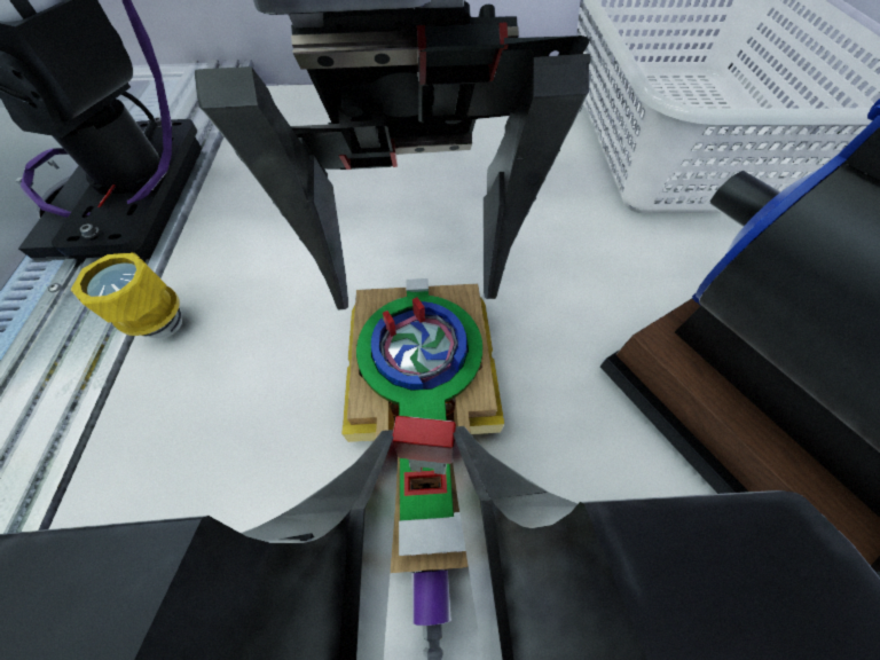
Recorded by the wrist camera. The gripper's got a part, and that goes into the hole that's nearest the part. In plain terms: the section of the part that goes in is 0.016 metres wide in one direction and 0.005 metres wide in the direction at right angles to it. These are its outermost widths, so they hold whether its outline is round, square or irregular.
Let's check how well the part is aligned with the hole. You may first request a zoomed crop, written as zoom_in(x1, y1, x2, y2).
zoom_in(370, 410, 490, 530)
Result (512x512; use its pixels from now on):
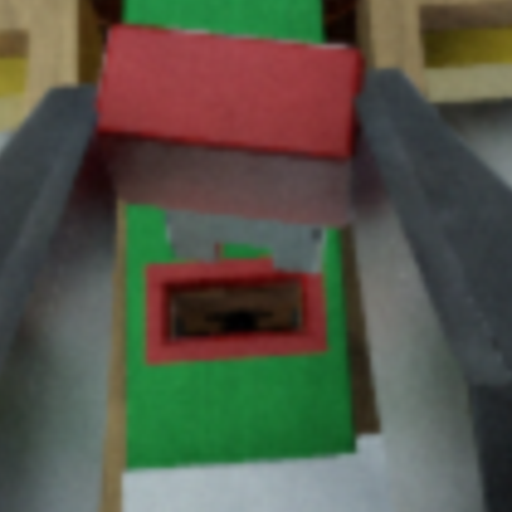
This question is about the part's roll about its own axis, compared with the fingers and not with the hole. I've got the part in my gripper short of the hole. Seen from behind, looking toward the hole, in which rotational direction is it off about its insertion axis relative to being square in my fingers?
Clockwise
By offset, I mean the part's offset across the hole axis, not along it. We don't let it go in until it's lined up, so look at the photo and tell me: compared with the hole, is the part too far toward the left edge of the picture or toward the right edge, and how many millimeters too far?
Toward the right edge, 2.8 mm
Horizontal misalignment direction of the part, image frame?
right
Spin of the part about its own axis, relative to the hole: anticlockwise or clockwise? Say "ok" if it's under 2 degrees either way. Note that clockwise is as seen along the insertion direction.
Clockwise
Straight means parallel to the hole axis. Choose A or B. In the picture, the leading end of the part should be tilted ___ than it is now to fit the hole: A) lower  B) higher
B
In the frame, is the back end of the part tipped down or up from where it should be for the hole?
up
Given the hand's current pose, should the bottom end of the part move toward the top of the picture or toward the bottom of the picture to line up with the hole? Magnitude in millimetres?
Down, 0.2 mm
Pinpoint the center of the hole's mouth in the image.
[235, 307]
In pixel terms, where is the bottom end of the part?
[251, 251]
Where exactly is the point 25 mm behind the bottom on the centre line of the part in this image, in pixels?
[242, 184]
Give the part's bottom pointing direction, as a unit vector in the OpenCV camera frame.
[0.01, 0.57, 0.82]
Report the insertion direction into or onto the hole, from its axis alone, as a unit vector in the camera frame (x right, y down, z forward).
[0.00, 0.53, 0.85]
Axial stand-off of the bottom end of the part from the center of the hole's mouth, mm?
Can't tell exactly when looking along the axis: roughly 27 to 50 mm. A side view would help.
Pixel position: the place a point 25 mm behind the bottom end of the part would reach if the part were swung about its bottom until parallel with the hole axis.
[244, 196]
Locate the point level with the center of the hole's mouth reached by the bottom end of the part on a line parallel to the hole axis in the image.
[257, 306]
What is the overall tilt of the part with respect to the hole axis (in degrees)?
3 degrees
